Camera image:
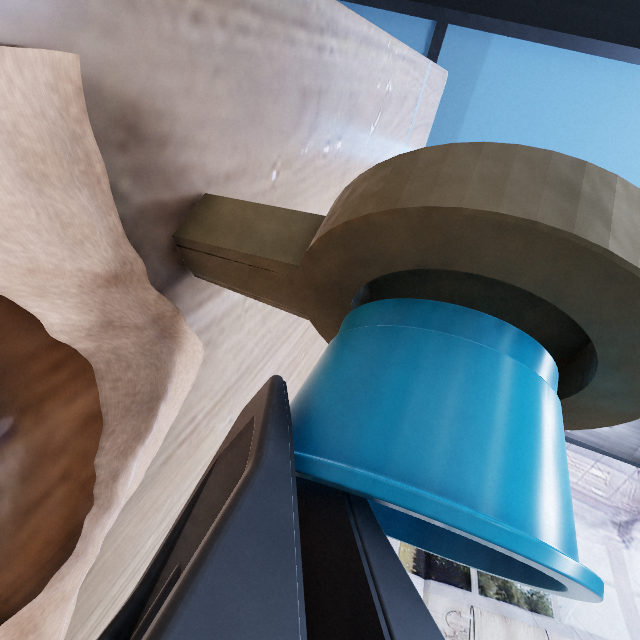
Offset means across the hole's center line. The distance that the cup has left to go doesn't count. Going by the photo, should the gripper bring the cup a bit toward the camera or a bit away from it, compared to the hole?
A bit toward the camera, 1 mm.
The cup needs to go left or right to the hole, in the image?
Right
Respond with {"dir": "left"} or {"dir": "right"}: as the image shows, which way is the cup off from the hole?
{"dir": "left"}
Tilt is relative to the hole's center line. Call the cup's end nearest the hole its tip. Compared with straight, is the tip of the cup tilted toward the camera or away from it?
The tip is tilted 2° toward the camera.
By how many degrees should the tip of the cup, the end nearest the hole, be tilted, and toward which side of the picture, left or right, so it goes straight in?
3° to the right
